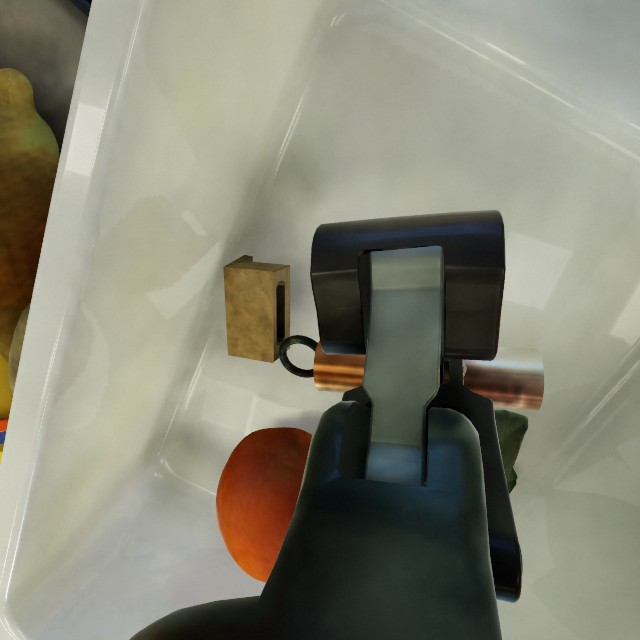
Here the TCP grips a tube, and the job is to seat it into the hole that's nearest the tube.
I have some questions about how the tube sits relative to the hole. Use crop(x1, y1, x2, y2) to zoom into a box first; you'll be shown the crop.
crop(210, 240, 450, 480)
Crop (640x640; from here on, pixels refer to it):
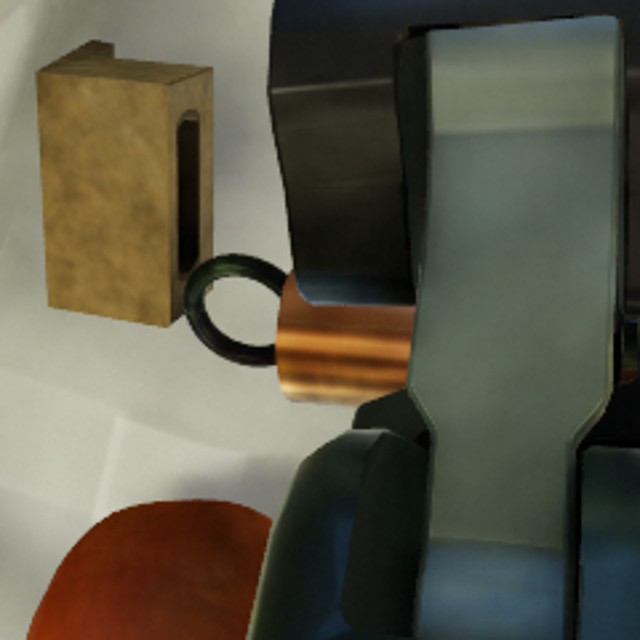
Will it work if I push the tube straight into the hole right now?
Not yet. Swing the tube's rear end 5° toward the bottom of the picture, pivoting on its leading end. Turn it 15° clockwise, as seen from its rear end. Move the tube 20.0 mm toward the top of the picture and 3.8 mm nearer to the camera. Then slide it straight in.
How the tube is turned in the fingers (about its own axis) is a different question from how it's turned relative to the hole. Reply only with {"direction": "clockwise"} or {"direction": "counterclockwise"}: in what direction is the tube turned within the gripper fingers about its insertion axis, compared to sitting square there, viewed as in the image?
{"direction": "counterclockwise"}
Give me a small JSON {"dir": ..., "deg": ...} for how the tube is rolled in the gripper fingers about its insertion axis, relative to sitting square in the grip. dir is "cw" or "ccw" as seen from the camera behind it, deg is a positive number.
{"dir": "ccw", "deg": 12}
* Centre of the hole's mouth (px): (188, 196)
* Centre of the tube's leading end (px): (184, 307)
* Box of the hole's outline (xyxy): [177, 116, 198, 274]
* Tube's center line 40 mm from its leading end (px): (401, 322)
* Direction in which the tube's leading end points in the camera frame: [-0.95, -0.03, 0.31]
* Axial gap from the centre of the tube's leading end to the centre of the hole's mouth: 0.9 mm
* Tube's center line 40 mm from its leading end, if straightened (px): (399, 344)
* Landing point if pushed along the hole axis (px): (179, 307)
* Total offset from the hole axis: 20.3 mm
